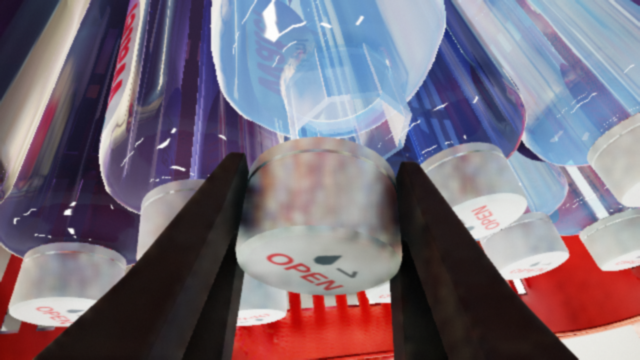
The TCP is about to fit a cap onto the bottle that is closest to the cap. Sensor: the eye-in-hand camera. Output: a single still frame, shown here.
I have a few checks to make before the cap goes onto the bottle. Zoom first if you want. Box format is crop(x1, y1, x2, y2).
crop(150, 0, 490, 340)
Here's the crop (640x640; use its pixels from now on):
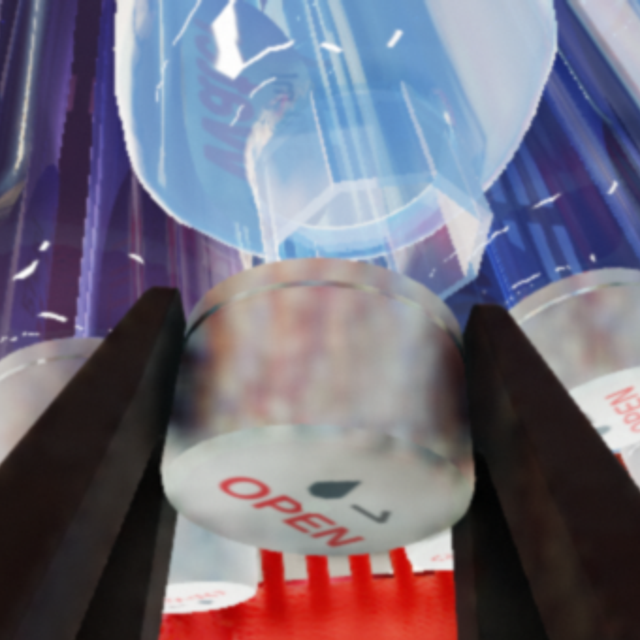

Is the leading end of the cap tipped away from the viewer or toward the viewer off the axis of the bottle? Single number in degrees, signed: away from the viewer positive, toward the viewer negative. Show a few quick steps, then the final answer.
Leading end at (323, 350)
10 mm back along its center line: (320, 424)
If it were straight, that would be at (337, 424)
The difference has a component of 2.8 px toward the viewer
At about 4.35 px/mm, that's 2.8 / 4.35 = 0.6 mm
Its tail end leans asin(0.6 / 10) = 3° that way, so its leading end points away from the viewer
=> 3

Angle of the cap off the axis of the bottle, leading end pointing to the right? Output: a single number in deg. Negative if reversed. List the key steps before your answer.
Leading end at (323, 350)
10 mm back along its center line: (320, 424)
If it were straight, that would be at (337, 424)
The difference has a component of 16.4 px to the left
At about 9.16 px/mm, that's 16.4 / 9.16 = 1.8 mm
Its tail end leans asin(1.8 / 10) = 10° that way, so its leading end points to the right
=> 10

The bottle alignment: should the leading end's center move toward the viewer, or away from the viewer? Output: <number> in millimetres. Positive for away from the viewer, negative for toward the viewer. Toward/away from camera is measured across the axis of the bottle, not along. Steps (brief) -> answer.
Leading end at (323, 350), bottle at (377, 262)
Gap along the axis ≈ 5.5 mm
Pushed straight on, it lands at (316, 313)
Its miss has a component of 36.3 px away from the viewer
Scale that way ≈ 5.31 px/mm
Offset = 36.3 / 5.31 = 6.8 mm
=> -6.8

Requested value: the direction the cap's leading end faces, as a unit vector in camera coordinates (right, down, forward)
[0.04, -0.80, 0.60]

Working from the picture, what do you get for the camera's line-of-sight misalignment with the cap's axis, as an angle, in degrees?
54 deg

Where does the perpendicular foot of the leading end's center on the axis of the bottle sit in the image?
(387, 299)
